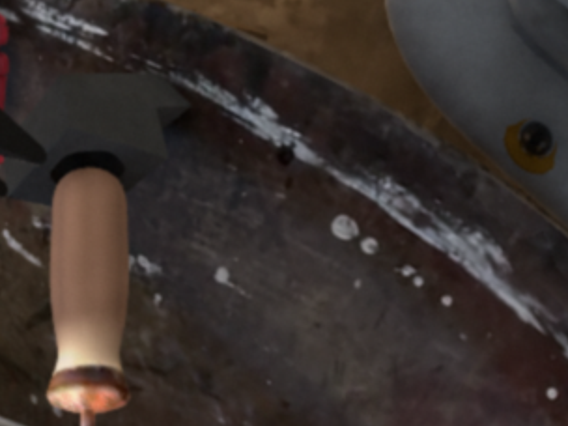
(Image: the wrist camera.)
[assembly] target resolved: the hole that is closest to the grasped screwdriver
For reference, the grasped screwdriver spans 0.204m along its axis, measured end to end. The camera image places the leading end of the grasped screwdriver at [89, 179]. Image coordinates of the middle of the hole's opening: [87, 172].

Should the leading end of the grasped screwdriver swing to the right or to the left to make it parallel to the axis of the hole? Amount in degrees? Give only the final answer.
left, 6.8 degrees
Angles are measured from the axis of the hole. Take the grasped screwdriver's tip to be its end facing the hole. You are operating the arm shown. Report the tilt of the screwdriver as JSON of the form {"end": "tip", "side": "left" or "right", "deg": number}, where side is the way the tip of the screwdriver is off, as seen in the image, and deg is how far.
{"end": "tip", "side": "right", "deg": 6.8}
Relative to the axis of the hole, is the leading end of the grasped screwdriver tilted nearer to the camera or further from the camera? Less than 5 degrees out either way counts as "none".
none
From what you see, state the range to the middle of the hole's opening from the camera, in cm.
27.9 cm
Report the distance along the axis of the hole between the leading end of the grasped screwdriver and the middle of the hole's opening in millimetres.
3.8 mm
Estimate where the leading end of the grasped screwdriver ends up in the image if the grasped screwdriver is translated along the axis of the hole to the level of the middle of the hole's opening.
[88, 172]
